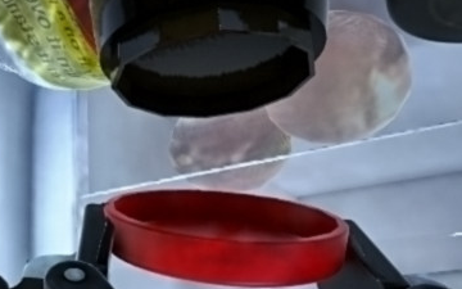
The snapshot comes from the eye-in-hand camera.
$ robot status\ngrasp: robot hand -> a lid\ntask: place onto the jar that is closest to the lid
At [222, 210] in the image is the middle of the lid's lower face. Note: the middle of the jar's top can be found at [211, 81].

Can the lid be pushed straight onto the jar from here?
Not yet. Swing the lid's rear end 9 deg right and 24 deg closer to the camera, pivoting on its leading end. Then push it straight on.
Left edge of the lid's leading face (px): [105, 200]
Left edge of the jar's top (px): [112, 91]
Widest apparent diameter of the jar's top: 204 px
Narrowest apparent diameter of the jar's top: 86 px
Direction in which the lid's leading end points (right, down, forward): [0.05, -0.98, -0.19]
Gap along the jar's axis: 37.8 mm
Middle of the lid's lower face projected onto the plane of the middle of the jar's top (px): [213, 80]
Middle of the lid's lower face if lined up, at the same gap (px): [221, 210]
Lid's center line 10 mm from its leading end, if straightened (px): [225, 247]
